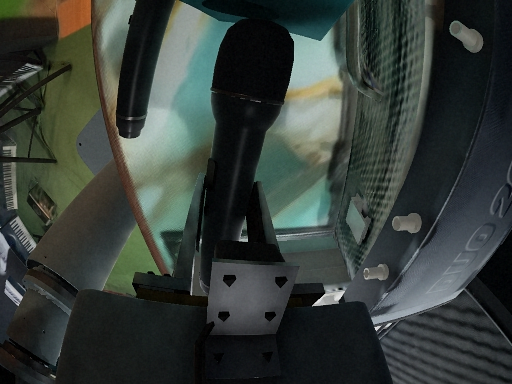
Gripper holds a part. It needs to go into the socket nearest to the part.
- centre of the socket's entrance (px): [240, 9]
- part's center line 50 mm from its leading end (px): [247, 93]
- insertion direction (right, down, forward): [0.21, -0.82, -0.54]
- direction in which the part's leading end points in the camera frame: [0.21, -0.86, -0.47]

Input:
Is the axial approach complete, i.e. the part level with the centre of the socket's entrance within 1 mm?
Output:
no
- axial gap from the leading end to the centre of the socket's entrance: 5.6 mm
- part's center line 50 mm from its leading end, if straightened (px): [248, 93]
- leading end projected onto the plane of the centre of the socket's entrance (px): [266, 14]

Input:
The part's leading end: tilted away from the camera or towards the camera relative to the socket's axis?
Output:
away

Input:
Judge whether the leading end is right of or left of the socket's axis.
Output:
right

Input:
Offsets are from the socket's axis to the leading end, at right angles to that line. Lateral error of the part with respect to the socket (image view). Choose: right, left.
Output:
Right
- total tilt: 4.6°
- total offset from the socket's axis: 16.6 mm
